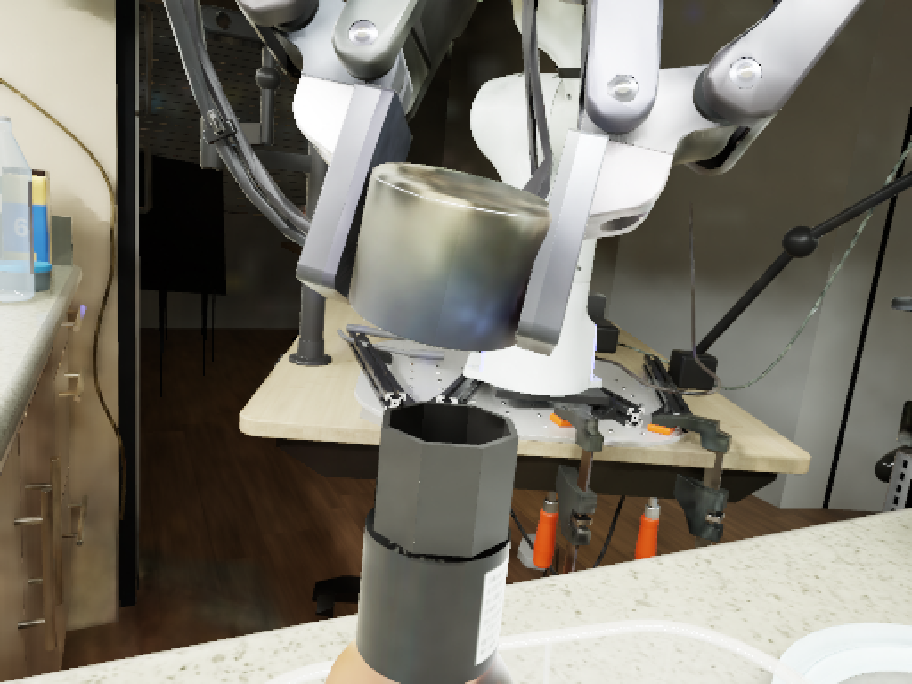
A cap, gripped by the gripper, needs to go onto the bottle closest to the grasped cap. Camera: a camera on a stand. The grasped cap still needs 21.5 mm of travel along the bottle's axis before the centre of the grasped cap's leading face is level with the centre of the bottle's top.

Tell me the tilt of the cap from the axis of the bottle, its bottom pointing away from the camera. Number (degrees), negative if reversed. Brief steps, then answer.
If it were straight, the cap would be seen about 81° from end-on
It's seen about 70° from end-on
Its rear end leans 81 - 70 = 11° toward the camera, so its bottom points away from the camera
Final answer: 11
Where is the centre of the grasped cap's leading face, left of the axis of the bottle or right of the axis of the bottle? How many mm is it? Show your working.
Bottom at x=436, y=314, bottle at x=449, y=422
Gap along the axis ≈ 21.5 mm
Pushed straight on, it lands at x=427, y=422
Its miss has a component of 22.0 px left
Scale that way ≈ 5.07 px/mm
Offset = 22.0 / 5.07 = 4.3 mm
Final answer: left, 4.3 mm
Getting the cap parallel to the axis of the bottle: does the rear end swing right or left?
left
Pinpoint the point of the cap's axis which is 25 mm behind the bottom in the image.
x=464, y=184
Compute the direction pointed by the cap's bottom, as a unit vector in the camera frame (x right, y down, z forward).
[-0.21, 0.90, 0.38]
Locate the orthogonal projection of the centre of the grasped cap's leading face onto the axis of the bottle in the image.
x=459, y=315
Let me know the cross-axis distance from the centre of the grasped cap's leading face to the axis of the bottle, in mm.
4.5 mm
